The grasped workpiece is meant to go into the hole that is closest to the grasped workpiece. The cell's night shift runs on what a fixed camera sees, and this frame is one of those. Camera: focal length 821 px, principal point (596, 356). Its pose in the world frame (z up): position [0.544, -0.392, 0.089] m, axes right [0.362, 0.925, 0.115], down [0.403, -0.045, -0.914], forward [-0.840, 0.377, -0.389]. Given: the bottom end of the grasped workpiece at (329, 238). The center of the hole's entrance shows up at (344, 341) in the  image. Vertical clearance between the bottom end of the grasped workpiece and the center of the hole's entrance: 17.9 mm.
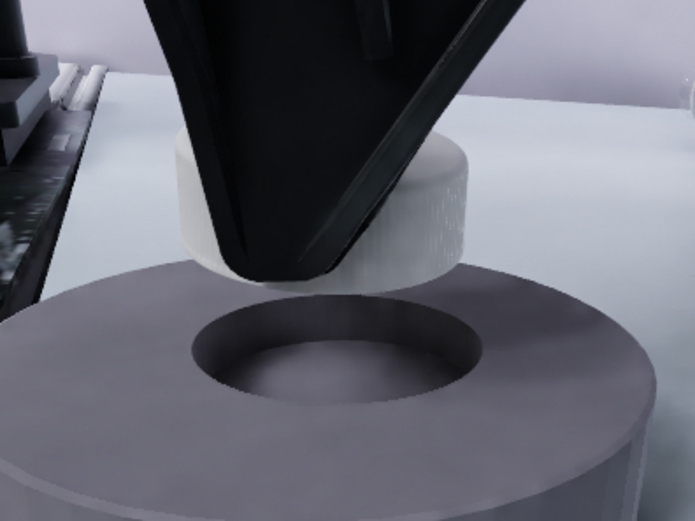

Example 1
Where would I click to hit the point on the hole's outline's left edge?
(192, 341)
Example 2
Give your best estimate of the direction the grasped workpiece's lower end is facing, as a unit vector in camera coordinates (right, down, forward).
[-0.15, 0.87, 0.47]
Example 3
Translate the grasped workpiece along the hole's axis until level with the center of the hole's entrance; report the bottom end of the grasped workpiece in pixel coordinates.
(330, 340)
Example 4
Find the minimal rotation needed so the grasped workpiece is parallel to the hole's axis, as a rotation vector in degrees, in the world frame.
[0, -6, 0]
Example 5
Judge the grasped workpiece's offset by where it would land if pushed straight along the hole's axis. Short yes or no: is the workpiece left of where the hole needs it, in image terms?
Yes
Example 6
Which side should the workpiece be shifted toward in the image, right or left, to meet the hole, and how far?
Right, 2.2 mm
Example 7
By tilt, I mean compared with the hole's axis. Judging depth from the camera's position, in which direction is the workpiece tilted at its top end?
Toward the camera's position
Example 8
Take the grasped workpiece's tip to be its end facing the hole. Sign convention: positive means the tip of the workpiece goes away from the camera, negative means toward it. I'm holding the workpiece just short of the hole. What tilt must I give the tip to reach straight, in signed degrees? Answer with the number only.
-6
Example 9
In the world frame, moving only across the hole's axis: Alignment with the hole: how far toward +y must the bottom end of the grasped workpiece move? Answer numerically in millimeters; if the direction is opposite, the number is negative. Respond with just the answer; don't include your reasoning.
2.1
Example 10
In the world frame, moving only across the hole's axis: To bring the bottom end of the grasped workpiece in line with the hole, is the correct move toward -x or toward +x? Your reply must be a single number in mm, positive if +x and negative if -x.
0.6
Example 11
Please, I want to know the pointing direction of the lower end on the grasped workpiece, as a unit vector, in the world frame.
[-0.10, 0.00, -1.00]
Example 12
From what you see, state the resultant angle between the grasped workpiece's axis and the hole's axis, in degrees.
6 degrees
